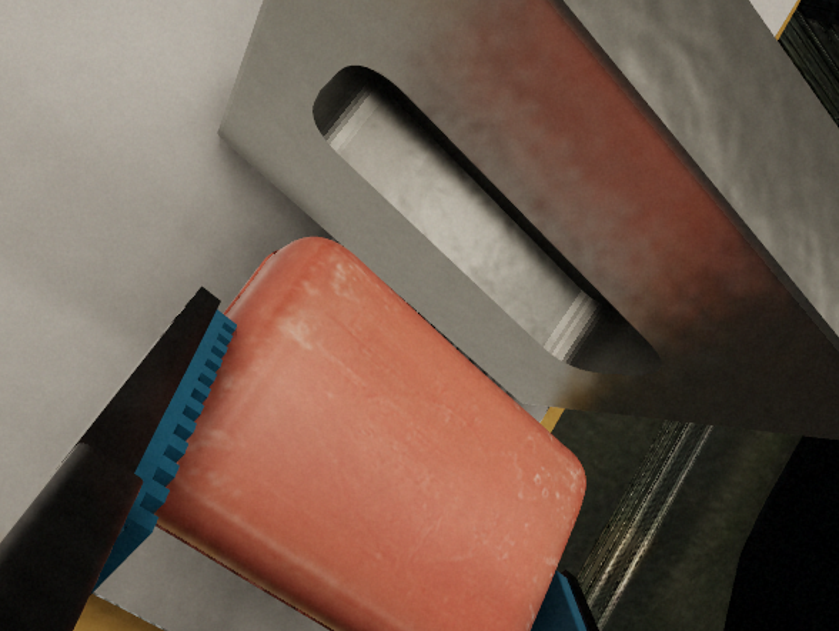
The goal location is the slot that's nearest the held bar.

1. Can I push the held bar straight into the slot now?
Not yet. Tilt the held bar's back end 5° to the left and 12° further from the camera, pivoting on its leading end. Turn it 2° anticlockwise, as seen from its back end. Shift the held bar 5.7 mm to the left and 9.7 mm nearer to the camera. Then slide it straight in.

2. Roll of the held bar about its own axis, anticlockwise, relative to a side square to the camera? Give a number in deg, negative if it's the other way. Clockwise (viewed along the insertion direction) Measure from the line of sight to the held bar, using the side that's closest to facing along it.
-26
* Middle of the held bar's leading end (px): x=440, y=361
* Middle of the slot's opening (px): x=487, y=245
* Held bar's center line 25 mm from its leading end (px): x=383, y=465
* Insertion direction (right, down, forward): [0.57, -0.80, 0.17]
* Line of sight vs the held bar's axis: 63°
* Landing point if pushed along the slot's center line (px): x=498, y=279
